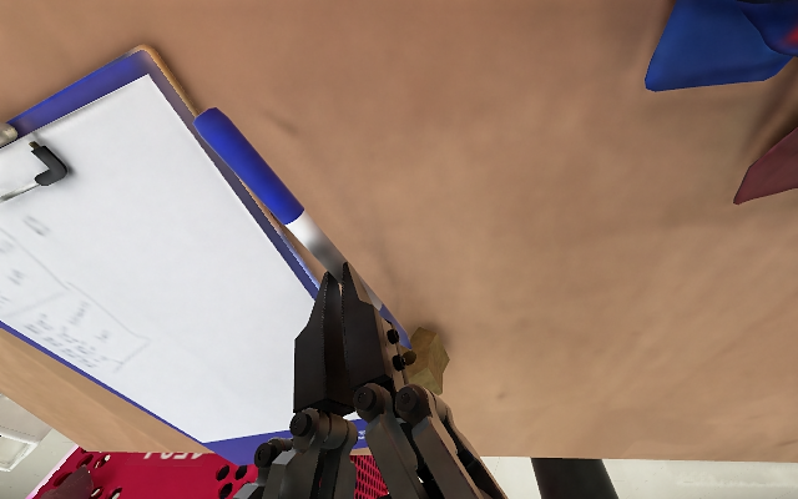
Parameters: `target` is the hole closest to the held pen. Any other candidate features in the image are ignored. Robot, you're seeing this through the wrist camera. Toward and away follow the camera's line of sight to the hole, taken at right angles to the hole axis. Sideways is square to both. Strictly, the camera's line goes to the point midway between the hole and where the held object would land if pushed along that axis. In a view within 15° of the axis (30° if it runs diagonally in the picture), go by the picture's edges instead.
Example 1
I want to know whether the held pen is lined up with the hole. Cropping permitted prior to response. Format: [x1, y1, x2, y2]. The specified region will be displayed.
[350, 290, 480, 420]
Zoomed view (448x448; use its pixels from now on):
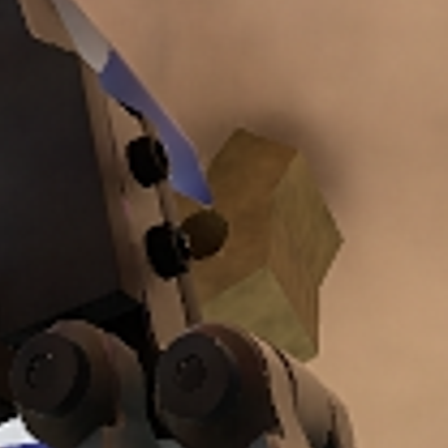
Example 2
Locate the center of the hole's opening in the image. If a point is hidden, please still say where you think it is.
(201, 234)
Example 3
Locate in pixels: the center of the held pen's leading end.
(209, 202)
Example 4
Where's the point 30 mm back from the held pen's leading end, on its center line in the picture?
(133, 117)
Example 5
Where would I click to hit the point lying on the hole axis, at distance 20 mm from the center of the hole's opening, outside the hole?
(162, 169)
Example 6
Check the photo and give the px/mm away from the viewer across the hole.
4.4
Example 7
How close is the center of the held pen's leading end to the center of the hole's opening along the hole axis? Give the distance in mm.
5.7 mm
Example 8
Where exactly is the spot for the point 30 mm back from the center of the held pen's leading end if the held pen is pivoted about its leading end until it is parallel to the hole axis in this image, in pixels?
(148, 97)
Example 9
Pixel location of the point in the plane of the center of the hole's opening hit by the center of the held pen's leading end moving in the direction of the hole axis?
(220, 220)
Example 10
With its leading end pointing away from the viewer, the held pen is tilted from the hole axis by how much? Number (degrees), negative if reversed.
+3
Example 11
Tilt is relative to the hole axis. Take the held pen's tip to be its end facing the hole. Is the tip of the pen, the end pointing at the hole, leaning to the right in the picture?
Yes
